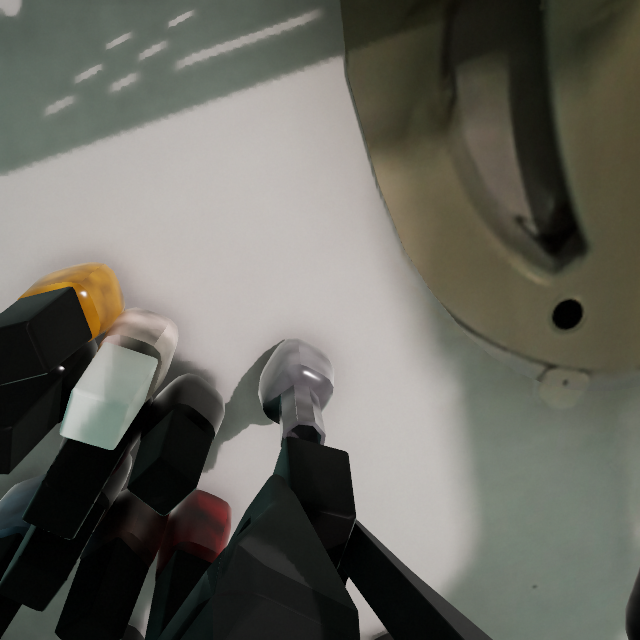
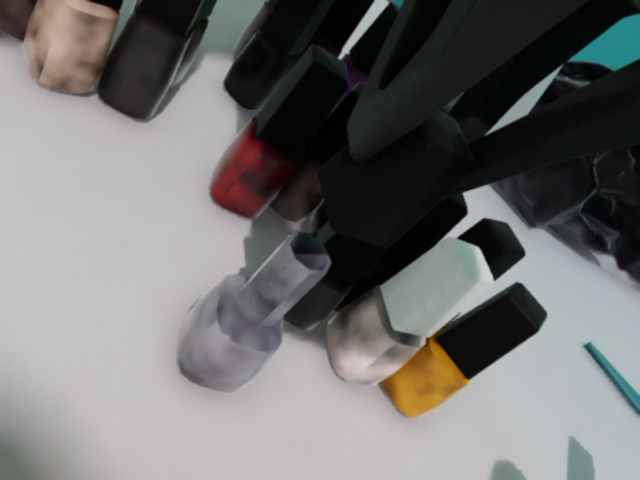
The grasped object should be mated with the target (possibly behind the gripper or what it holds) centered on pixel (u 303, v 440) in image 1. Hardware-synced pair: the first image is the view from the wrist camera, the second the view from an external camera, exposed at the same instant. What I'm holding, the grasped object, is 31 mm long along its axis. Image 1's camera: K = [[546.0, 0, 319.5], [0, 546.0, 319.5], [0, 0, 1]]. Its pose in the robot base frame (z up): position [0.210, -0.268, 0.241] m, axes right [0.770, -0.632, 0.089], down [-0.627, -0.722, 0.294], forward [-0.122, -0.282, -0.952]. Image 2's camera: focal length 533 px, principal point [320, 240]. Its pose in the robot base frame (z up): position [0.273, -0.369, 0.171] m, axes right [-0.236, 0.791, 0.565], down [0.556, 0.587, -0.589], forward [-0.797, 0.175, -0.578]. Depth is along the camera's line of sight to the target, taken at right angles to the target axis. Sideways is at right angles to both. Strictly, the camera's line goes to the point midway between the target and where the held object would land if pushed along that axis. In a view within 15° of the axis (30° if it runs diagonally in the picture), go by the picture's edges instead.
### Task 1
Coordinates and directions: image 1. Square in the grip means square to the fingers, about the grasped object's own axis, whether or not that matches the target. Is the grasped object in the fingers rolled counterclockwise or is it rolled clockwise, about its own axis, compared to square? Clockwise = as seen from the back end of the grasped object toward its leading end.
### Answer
Counterclockwise

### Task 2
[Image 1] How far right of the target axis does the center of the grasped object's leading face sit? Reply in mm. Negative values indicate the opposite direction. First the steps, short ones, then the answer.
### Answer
Leading end at [307, 473], target at [303, 440]
Gap along the axis ≈ 20.0 mm
Pushed straight on, it lands at [303, 439]
Its miss has a component of 0.7 px right
Scale that way ≈ 3.07 px/mm
Offset = 0.7 / 3.07 = 0.2 mm
Answer: +0.2

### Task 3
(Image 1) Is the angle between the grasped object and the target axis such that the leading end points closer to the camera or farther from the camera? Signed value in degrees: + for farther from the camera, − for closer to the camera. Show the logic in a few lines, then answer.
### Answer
If it were straight, the grasped object would be seen about 33° from end-on
It's seen about 28° from end-on
Its back end leans 33 - 28 = 5° closer to the camera, so its leading end points farther from the camera
Answer: +5

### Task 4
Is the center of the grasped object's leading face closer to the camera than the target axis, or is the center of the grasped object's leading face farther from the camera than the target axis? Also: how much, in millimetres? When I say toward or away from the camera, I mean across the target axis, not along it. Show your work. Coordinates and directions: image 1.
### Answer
Image 1: leading end at [307, 473], target at [303, 440]
Image 2: leading end at [353, 208], target at [309, 252]
Let g be the gap along the axis, d the offset away from image 1's camera, and s the offset to the right in image 1
s ≈ 0.2 mm
In image 1 it looks 9.5 mm out along the axis: 0.5 g + 0.87 d = 9.5
In image 2 it looks 15.7 mm out along the axis: 0.8 g + 0.22 d - 0.56 s = 15.7
Solving: g = 19.9 mm, d = -0.5 mm
Answer: 0.5 mm closer
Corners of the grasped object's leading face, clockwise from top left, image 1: [285, 435], [350, 452], [329, 511], [265, 495]
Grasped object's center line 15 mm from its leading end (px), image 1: [310, 501]
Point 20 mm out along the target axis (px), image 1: [307, 475]
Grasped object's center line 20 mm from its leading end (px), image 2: [409, 160]
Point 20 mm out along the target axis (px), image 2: [352, 207]
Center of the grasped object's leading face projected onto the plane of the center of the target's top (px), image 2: [309, 254]
